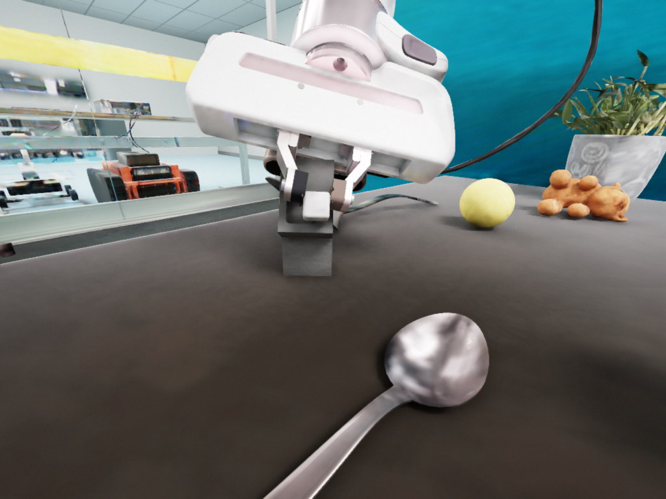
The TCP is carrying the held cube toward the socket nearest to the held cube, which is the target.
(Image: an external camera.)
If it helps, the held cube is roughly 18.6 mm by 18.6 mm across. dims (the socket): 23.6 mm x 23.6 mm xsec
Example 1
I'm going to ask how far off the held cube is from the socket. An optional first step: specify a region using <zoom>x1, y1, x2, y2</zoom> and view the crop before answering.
<zoom>270, 150, 370, 250</zoom>
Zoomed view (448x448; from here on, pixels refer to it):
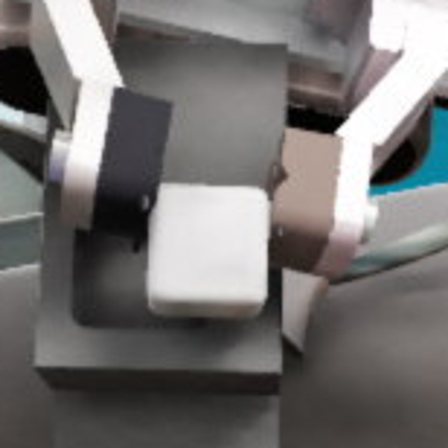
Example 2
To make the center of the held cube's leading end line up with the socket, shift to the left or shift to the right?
left
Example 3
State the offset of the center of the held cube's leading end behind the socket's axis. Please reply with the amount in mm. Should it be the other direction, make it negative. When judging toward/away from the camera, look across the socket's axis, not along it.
-4.1
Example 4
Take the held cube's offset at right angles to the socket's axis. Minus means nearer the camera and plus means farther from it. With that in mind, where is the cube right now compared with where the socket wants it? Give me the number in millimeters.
-4.1 mm
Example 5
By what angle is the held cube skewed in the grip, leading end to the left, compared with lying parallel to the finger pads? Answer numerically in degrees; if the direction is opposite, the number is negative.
-4
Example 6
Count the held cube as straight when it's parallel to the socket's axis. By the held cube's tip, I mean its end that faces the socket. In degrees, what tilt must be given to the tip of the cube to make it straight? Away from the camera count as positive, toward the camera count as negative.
-8°
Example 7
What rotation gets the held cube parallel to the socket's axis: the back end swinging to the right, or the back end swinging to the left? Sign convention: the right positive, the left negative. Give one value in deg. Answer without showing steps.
-3
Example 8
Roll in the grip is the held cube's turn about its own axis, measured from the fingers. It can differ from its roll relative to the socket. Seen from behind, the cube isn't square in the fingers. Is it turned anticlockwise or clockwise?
anticlockwise
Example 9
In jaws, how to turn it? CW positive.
+8°
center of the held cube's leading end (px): (205, 264)
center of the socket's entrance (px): (142, 261)
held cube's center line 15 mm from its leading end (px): (208, 247)
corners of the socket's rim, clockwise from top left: (76, 194), (212, 197), (208, 330), (69, 327)
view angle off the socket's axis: 18°
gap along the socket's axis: 3.8 mm
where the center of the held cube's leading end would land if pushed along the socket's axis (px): (206, 270)
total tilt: 8°
